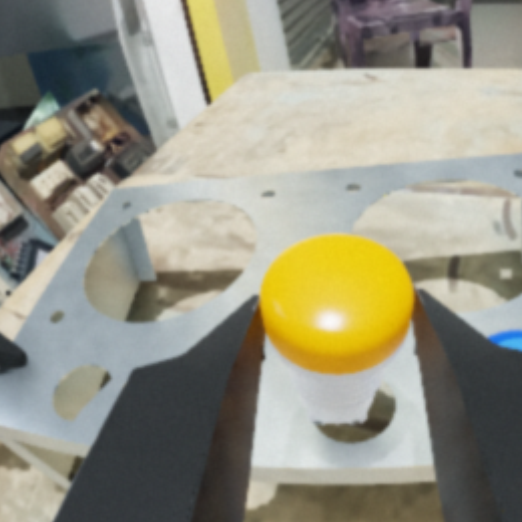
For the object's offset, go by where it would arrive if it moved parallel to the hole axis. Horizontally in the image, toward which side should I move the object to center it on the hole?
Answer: The right.
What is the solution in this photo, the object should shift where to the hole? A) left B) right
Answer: B
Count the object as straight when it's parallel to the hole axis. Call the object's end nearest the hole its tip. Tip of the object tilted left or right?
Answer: Left
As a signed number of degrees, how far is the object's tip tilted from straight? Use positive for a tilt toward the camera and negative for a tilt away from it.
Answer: -7°
